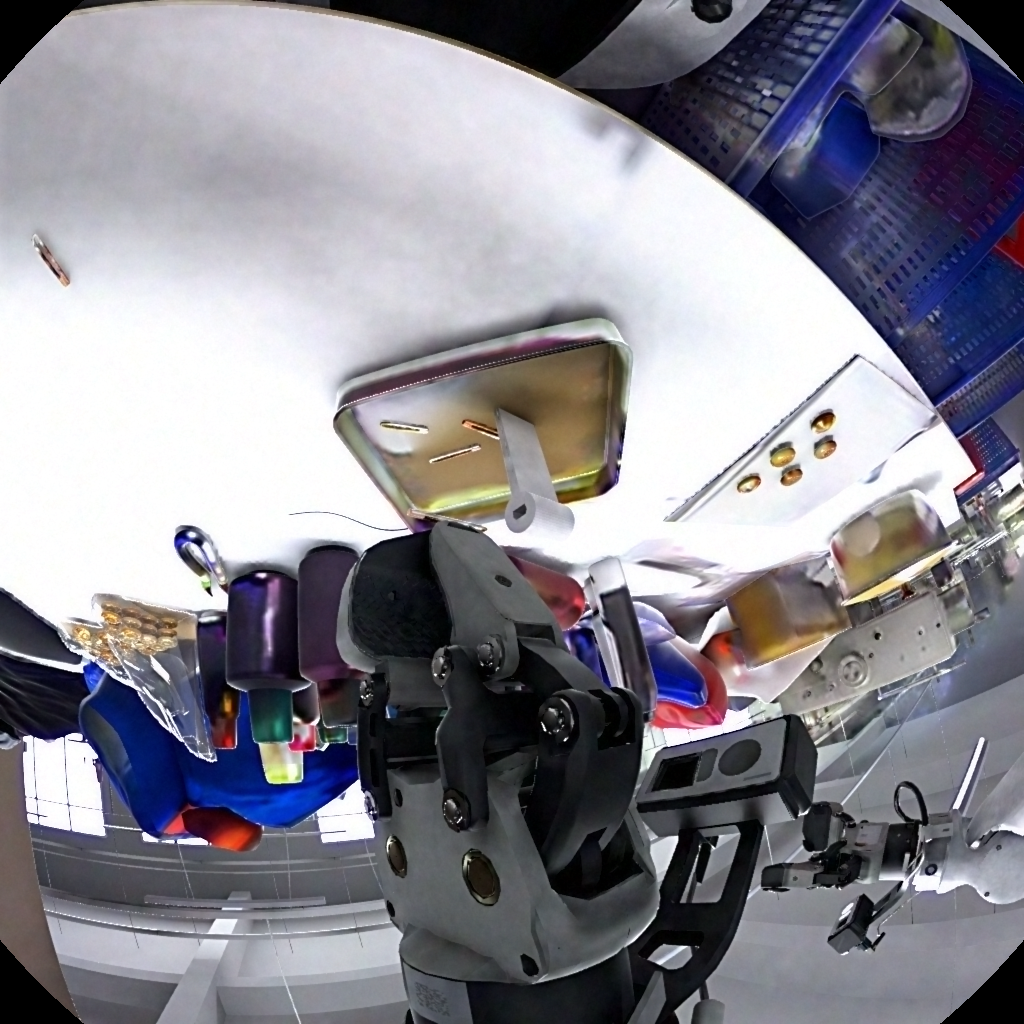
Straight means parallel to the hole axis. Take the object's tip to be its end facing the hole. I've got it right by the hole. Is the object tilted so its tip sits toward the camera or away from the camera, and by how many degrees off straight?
Tip toward the camera, 6°
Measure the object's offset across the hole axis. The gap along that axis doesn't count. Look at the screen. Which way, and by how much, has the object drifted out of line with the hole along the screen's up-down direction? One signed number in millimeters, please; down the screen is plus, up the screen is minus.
+9 mm
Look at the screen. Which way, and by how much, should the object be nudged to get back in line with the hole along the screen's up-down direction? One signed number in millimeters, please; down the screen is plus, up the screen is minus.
-9 mm
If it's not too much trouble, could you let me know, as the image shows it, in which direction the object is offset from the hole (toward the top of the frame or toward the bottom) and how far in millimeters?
Toward the bottom of the frame, 9 mm
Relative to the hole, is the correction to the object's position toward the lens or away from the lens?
Away from the lens
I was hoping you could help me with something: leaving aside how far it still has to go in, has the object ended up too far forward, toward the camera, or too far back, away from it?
forward
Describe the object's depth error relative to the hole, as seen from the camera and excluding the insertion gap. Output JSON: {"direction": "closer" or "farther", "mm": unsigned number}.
{"direction": "closer", "mm": 6}
